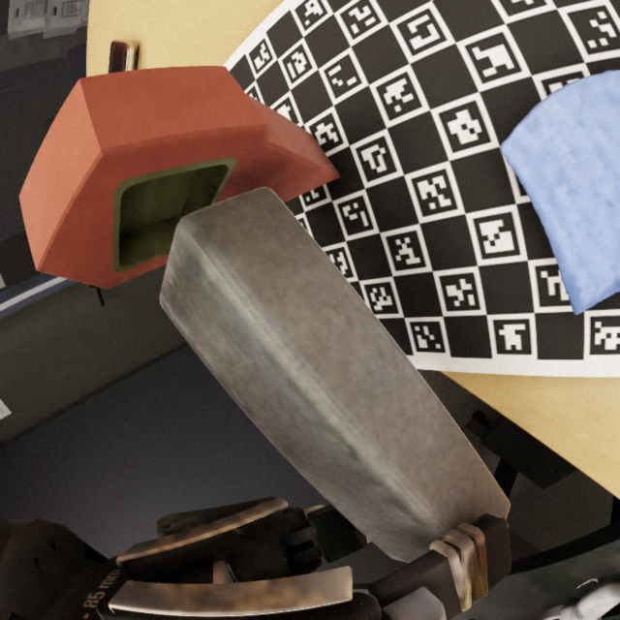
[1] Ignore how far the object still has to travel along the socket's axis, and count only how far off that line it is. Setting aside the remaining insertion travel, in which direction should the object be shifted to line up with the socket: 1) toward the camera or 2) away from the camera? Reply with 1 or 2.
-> 2
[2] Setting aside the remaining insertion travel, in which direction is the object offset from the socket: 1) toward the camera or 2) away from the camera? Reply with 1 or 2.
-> 1
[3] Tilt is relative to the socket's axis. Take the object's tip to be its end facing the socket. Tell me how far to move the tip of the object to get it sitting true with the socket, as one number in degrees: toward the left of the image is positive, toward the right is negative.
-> -8°
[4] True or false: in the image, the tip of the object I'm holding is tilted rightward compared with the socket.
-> False
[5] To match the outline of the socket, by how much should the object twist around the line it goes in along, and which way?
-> Anticlockwise, 2°.
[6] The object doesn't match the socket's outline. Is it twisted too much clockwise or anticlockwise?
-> clockwise
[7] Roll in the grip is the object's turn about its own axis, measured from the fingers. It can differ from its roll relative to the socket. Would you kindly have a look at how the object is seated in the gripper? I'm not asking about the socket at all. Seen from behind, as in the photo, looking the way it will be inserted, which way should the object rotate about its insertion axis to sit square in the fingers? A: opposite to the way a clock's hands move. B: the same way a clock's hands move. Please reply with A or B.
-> A
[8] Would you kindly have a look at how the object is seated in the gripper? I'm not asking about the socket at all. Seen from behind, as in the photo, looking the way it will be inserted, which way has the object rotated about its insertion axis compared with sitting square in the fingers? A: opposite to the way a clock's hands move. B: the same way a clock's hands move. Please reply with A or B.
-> B
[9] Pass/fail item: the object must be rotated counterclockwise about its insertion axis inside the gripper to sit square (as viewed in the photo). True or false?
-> True
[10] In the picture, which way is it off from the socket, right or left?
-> right
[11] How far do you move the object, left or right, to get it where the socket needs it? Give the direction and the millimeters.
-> 7 mm left
